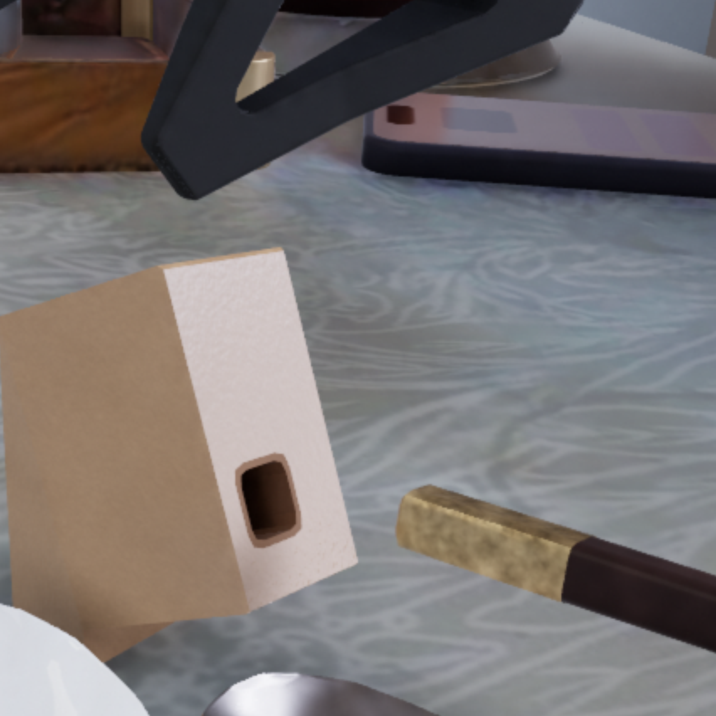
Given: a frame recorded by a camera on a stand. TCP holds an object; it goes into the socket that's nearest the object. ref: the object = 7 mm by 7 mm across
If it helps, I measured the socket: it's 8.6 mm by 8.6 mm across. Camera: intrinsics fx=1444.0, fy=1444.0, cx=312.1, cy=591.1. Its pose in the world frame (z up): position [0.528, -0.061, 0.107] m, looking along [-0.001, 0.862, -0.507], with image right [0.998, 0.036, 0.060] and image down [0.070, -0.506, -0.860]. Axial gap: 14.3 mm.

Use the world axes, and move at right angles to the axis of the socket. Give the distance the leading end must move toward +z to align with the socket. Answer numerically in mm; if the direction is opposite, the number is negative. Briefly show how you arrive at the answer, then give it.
Move toward the bottom of the picture ≈ -4.0 mm, along [0.22, -0.45, -0.87]
Move away from the viewer ≈ -7.6 mm, along [0.61, 0.76, -0.24]
z: -4.0 × -0.87 + -7.6 × -0.24 = 5.3 mm
Answer: 5.3
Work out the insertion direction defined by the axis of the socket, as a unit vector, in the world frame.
[-0.76, 0.48, -0.44]
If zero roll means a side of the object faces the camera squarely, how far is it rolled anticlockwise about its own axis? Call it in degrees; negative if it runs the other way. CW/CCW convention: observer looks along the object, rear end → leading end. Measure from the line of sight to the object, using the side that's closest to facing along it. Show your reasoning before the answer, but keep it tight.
Across its leading end, its midline runs from x=404, y=541 to x=413, y=484
Square to the camera, that would run from x=399, y=541 to x=418, y=484
So it's rolled about 20° anticlockwise
Answer: 20
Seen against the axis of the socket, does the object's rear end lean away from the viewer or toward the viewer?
away
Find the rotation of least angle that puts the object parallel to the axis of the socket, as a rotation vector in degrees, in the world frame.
[-13, -19, 2]
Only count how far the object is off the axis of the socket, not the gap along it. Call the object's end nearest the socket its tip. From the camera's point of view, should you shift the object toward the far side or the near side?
The near side
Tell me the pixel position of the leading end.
x=408, y=513
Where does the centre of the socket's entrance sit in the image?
x=269, y=500
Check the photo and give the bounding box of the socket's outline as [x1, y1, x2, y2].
[237, 457, 299, 543]
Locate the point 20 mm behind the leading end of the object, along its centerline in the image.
x=562, y=563
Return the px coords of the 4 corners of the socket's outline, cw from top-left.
x=237, y=472, x=282, y=457, x=299, y=526, x=255, y=543
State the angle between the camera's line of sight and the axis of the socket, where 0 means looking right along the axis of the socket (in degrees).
49
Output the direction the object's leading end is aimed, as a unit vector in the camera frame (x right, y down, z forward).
[-0.80, -0.30, 0.51]
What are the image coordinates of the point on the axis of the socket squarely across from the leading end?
x=365, y=484
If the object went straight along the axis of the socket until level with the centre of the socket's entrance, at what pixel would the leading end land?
x=314, y=526
